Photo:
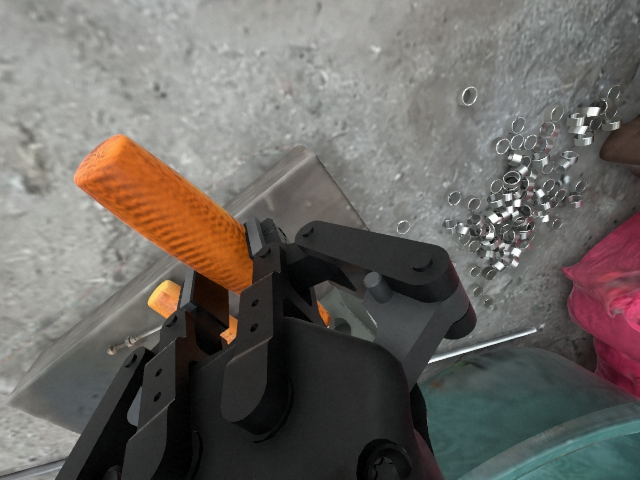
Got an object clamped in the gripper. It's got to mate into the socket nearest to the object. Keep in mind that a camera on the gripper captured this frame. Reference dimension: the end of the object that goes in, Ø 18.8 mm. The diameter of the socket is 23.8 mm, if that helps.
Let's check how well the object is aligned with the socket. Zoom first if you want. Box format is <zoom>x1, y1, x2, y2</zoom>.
<zoom>270, 300, 370, 400</zoom>
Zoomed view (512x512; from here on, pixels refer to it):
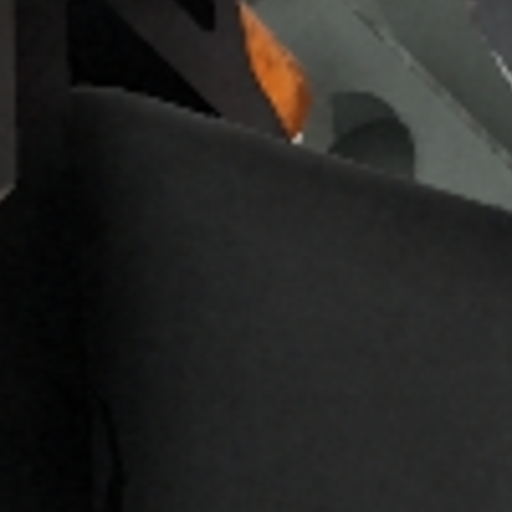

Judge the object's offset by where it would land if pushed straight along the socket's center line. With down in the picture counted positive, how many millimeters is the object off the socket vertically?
-6 mm

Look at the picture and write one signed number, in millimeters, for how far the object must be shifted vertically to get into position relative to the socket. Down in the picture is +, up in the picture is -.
+6 mm

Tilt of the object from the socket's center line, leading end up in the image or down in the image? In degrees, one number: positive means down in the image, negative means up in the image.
1

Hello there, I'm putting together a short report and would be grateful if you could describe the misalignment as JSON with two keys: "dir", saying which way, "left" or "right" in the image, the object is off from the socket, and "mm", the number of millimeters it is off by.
{"dir": "left", "mm": 8}

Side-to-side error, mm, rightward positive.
-8 mm

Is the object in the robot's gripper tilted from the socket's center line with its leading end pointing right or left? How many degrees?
left, 2°
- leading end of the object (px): [283, 128]
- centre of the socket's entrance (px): [341, 169]
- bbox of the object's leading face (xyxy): [232, 73, 336, 186]
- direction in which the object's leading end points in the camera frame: [0.42, 0.51, 0.75]
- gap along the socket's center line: 3 mm
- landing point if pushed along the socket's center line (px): [293, 135]
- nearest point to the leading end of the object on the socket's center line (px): [331, 163]
